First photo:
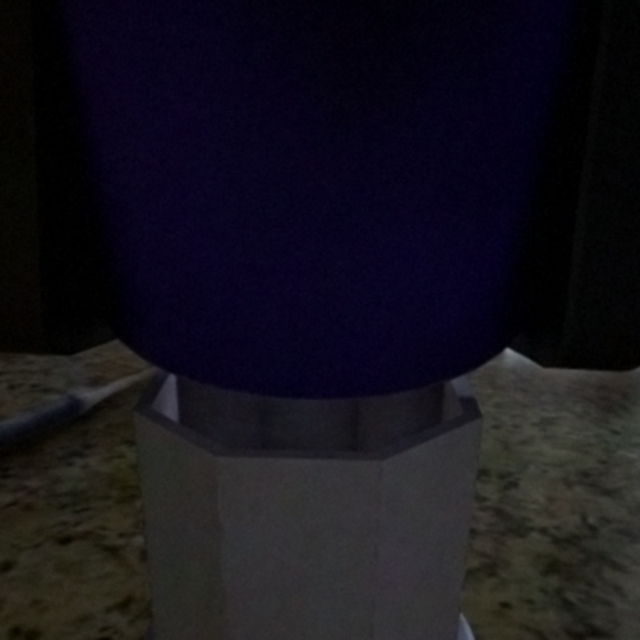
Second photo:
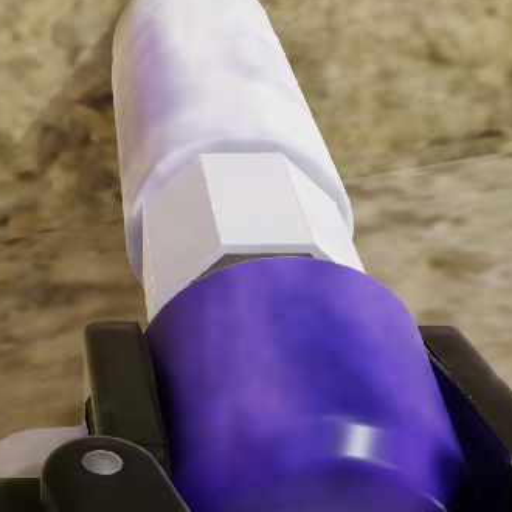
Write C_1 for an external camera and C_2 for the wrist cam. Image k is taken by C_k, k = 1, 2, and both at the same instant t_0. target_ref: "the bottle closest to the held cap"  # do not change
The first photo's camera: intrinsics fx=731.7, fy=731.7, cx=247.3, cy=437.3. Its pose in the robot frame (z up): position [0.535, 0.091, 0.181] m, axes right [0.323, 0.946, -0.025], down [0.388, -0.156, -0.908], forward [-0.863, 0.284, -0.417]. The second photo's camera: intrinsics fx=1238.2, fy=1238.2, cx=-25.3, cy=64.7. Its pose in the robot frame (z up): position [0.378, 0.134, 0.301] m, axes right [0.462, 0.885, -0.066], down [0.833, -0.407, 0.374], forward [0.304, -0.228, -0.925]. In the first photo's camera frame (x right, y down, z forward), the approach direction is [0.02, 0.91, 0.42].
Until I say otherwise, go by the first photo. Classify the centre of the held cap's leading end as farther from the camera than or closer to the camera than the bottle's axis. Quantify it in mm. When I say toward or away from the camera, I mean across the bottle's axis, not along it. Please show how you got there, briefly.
The first photo: leading end at (309, 304), bottle at (308, 386)
The second photo: leading end at (273, 356), bottle at (264, 337)
Let g be the gap along the axis, d the offset away from the first photo's camera, and s the offset to the right in the first photo
s ≈ 0.1 mm
In the first photo it looks 7.3 mm out along the axis: 0.94 g + 0.35 d = 7.3
In the second photo it looks 2.6 mm out along the axis: 0.58 g - 0.8 d + 0.18 s = 2.6
Solving: g = 7.1 mm, d = 1.9 mm
Final answer: Farther, 1.9 mm
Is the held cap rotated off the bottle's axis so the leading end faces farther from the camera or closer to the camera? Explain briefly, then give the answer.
If it were straight, the held cap would be seen about 76° from end-on
It's seen about 65° from end-on
Its back end leans 76 - 65 = 11° closer to the camera, so its leading end points farther from the camera
Final answer: Farther
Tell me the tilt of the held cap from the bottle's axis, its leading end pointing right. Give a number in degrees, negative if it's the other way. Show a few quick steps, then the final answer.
Leading end at (309, 304)
20 mm back along its center line: (319, 53)
If it were straight, that would be at (312, 52)
The difference has a component of 6.3 px right
At about 13.26 px/mm, that's 6.3 / 13.26 = 0.5 mm
Its back end leans asin(0.5 / 20) = 1° that way, so its leading end points left
Final answer: -1
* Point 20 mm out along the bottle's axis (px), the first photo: (310, 151)
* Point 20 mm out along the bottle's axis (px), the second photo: (289, 432)
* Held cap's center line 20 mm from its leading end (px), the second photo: (304, 482)
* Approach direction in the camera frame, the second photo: [0.07, -0.37, 0.92]
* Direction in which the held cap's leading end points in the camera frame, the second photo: [0.03, -0.53, 0.85]
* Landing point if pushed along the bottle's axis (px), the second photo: (265, 325)
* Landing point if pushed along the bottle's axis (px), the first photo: (309, 379)
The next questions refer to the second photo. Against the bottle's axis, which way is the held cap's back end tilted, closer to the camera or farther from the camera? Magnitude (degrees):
Farther, 10°
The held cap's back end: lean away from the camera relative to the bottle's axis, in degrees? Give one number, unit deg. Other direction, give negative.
10
